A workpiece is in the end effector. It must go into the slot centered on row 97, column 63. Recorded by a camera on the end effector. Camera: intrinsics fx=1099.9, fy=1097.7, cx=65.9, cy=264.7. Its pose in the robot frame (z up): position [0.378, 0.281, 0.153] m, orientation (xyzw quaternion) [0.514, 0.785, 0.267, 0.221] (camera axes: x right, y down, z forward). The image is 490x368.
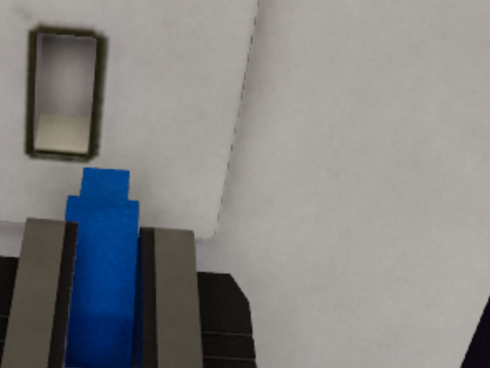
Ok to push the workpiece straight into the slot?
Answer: Not yet. Roll the workpiece 3° clockwise, as seen from its back end. Move the workpiece 7.8 mm left and 11.4 mm to the near side. Then guide it straight in.

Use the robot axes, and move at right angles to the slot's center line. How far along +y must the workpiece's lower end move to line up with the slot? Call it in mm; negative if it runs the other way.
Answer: -10.9

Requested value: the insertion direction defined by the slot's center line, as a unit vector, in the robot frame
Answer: [0.00, 0.00, -1.00]

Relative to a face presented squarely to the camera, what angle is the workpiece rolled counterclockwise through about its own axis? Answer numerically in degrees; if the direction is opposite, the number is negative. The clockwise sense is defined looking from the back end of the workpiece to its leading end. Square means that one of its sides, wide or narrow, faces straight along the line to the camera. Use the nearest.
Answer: 2

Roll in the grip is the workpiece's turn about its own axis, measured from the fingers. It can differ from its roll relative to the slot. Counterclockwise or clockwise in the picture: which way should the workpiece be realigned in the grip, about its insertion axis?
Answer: clockwise

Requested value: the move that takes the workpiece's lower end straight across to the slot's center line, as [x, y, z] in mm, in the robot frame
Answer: [-8.5, -10.9, 0.0]
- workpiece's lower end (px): (104, 219)
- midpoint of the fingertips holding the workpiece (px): (101, 311)
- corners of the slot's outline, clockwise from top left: (36, 33), (97, 37), (88, 157), (32, 153)
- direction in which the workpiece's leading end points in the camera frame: [0.07, -0.64, 0.76]
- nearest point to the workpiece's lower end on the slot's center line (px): (56, 147)
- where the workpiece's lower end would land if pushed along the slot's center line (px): (108, 167)
